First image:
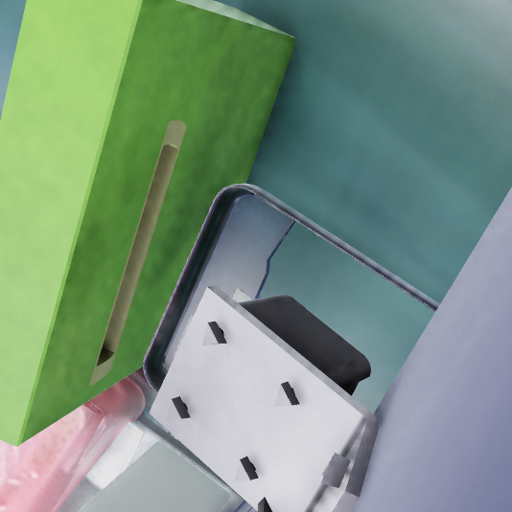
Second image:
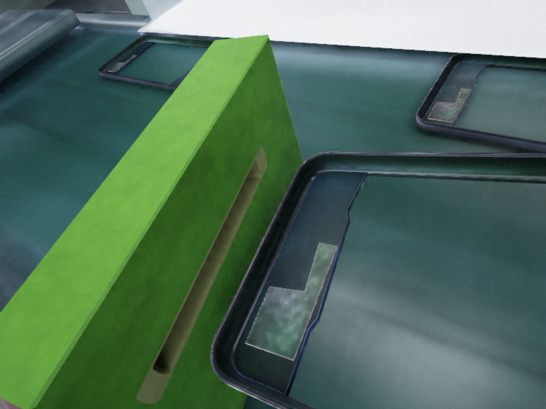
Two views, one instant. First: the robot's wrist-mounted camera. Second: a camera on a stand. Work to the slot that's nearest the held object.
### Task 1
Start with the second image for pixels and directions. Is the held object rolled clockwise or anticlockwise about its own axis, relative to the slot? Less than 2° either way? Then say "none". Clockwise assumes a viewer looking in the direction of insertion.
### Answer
none

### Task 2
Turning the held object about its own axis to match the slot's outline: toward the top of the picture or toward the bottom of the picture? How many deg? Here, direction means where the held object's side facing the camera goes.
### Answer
up, 1°
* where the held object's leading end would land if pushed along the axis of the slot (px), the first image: (132, 254)
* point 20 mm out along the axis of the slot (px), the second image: (273, 261)
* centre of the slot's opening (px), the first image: (136, 259)

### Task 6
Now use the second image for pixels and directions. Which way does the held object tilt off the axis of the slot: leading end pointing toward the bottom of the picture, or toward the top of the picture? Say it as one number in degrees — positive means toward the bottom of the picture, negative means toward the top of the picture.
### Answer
-1
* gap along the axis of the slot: 17.2 mm
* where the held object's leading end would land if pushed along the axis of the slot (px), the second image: (218, 240)
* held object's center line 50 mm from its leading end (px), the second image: (443, 280)
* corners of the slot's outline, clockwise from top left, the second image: (255, 159), (262, 175), (168, 378), (151, 369)

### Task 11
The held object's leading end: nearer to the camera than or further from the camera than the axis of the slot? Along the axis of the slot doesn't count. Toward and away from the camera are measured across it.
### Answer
nearer

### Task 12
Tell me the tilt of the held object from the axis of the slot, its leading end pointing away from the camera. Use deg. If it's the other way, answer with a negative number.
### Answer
9

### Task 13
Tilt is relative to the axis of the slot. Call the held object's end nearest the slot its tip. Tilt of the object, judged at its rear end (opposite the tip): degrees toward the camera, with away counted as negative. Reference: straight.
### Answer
9°
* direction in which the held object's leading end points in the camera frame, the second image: [-0.84, -0.09, 0.54]
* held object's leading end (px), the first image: (184, 279)
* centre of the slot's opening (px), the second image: (218, 251)
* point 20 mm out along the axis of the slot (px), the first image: (195, 286)
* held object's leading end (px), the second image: (265, 248)
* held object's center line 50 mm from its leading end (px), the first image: (318, 366)

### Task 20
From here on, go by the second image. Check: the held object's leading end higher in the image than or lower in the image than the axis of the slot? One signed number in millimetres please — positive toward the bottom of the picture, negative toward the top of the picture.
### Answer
-3.5

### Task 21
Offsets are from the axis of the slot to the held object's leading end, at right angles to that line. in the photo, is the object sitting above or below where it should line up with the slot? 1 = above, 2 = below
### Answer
1

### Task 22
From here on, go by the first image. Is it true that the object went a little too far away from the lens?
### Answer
No

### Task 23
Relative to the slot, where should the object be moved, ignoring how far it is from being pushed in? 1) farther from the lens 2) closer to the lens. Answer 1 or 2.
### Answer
1
